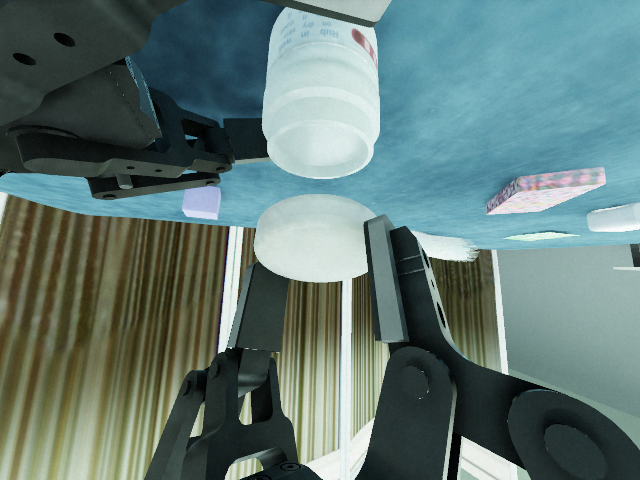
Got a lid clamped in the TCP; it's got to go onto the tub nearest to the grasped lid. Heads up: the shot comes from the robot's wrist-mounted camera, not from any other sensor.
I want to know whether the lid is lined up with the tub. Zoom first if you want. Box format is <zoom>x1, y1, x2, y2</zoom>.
<zoom>200, 100, 410, 310</zoom>
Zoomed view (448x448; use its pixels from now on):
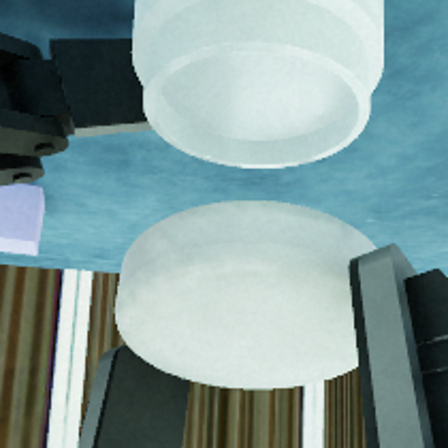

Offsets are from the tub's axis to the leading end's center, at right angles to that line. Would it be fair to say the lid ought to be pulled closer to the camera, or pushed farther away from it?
pulled

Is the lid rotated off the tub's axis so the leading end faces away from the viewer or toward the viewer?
Away
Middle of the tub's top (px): [256, 121]
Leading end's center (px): [254, 292]
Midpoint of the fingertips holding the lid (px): [249, 339]
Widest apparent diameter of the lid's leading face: 265 px
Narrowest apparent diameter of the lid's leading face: 149 px
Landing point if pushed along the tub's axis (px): [258, 147]
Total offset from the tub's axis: 11 mm
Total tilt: 24.7°
